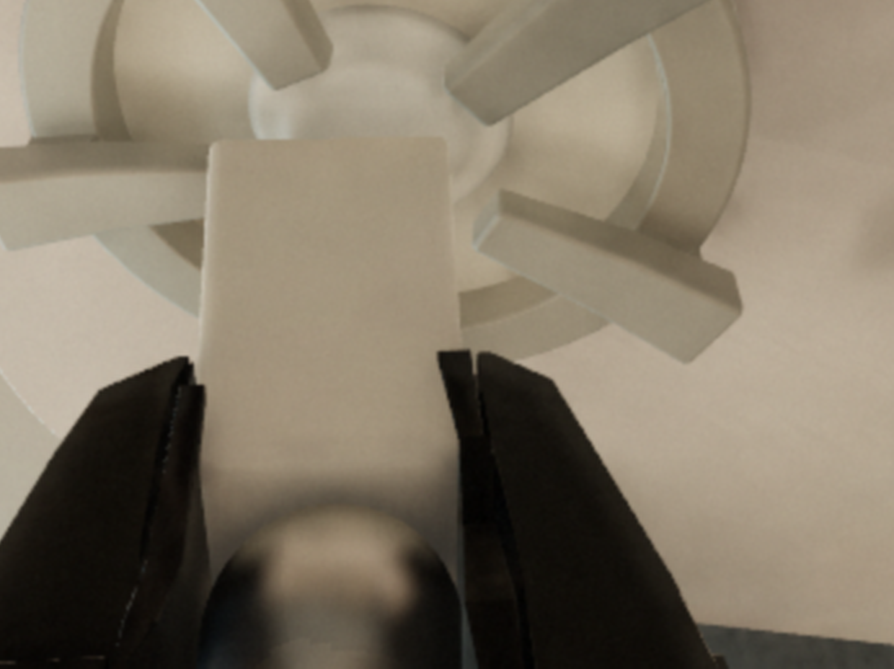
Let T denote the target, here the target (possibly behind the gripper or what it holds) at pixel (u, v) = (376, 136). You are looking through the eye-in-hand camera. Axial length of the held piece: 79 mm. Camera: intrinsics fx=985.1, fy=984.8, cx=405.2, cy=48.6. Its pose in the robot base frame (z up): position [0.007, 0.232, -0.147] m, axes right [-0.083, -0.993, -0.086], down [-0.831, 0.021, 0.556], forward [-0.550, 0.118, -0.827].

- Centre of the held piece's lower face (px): (331, 237)
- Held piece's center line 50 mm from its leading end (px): (332, 492)
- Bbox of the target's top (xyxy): [283, 56, 473, 207]
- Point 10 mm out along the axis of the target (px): (370, 172)
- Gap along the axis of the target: 26.3 mm
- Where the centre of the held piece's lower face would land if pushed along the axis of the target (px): (353, 133)
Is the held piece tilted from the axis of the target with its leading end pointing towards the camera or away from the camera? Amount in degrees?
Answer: Away, 12°
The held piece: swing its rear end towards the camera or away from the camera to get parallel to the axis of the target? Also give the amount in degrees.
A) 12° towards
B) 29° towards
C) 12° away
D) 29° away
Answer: C
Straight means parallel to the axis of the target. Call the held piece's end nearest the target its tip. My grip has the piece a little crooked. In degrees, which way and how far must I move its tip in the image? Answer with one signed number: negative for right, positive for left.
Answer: -7°
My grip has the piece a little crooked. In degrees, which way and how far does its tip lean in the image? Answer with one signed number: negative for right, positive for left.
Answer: 7°
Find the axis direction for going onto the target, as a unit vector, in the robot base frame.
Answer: [0.00, 0.00, -1.00]
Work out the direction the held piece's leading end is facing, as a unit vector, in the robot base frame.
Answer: [-0.17, 0.17, -0.97]
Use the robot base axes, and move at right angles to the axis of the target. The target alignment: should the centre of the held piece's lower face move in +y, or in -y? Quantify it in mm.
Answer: -y, 4.1 mm
